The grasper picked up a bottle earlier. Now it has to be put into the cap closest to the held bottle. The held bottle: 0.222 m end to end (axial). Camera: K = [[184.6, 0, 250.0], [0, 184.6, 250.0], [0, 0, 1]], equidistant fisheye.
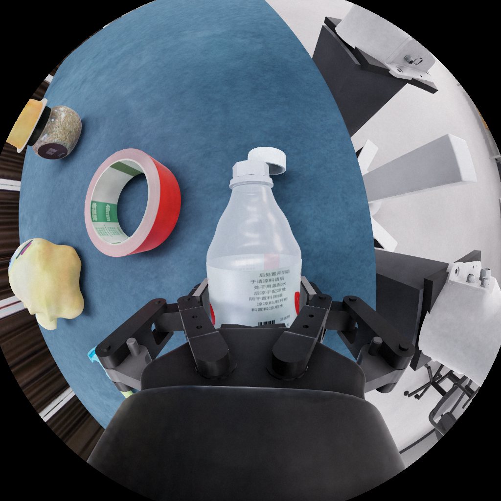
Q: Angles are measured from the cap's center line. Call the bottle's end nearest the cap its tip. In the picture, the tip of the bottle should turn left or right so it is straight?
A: right

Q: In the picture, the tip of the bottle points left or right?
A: left

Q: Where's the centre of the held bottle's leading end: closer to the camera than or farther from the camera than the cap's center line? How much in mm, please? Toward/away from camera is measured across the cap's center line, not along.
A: Can't tell exactly from this view: somewhere between 23.0 mm closer and 12.0 mm closer. A closer look or another angle would help.
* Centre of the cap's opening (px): (266, 169)
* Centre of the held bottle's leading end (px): (250, 166)
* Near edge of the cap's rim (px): (267, 163)
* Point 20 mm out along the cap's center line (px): (264, 192)
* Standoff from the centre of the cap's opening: 3.6 mm
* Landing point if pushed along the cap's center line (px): (251, 161)
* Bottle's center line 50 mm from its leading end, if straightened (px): (245, 232)
